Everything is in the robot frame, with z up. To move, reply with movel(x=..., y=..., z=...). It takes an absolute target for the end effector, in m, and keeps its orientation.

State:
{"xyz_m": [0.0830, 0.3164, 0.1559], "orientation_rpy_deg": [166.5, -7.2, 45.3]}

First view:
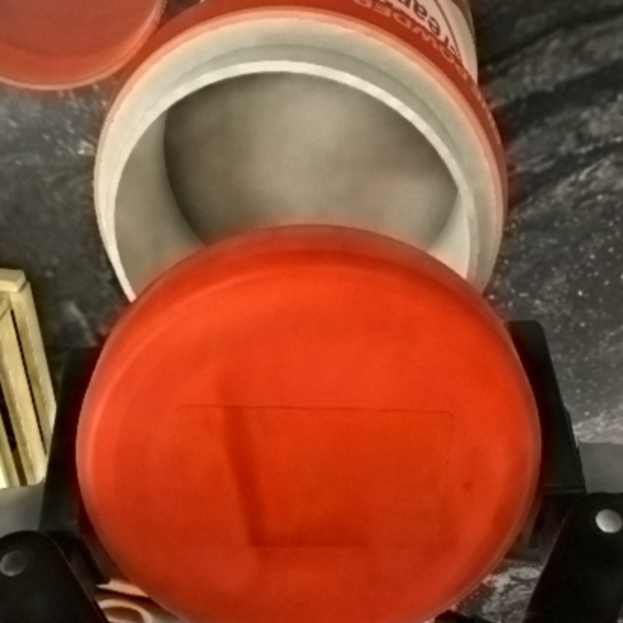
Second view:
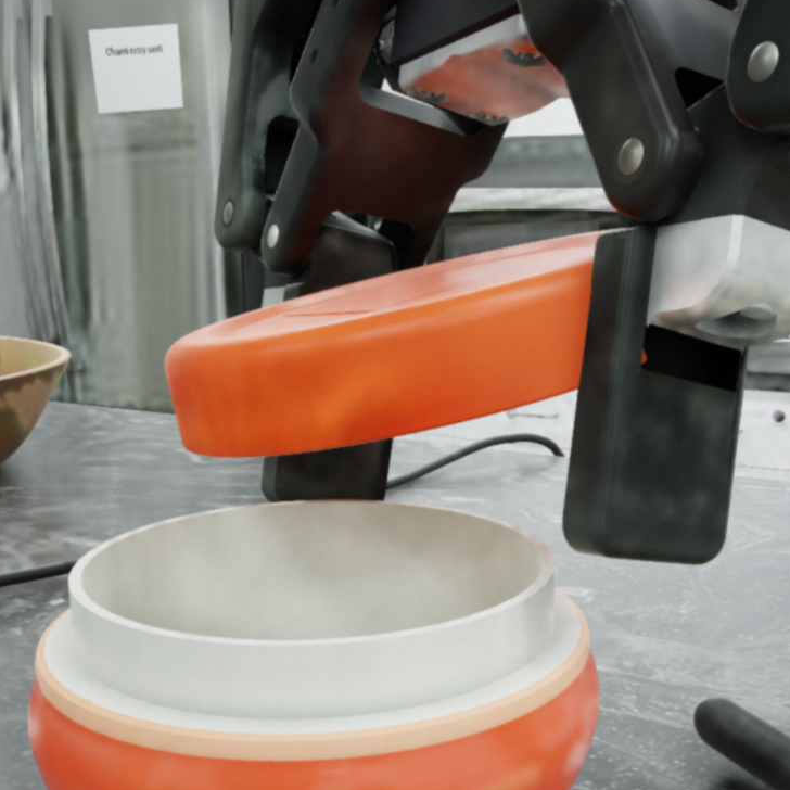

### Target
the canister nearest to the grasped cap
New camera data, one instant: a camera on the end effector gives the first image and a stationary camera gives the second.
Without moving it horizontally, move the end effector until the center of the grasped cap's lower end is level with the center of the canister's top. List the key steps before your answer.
Now at [0.0830, 0.3164, 0.1559]
Move by [0.0000, 0.0000, -0.0217]
x: 0.0830 + 0.0000 = 0.0830
y: 0.3164 + 0.0000 = 0.3164
z: 0.1559 - 0.0217 = 0.1342
Answer: movel(x=0.0830, y=0.3164, z=0.1342)
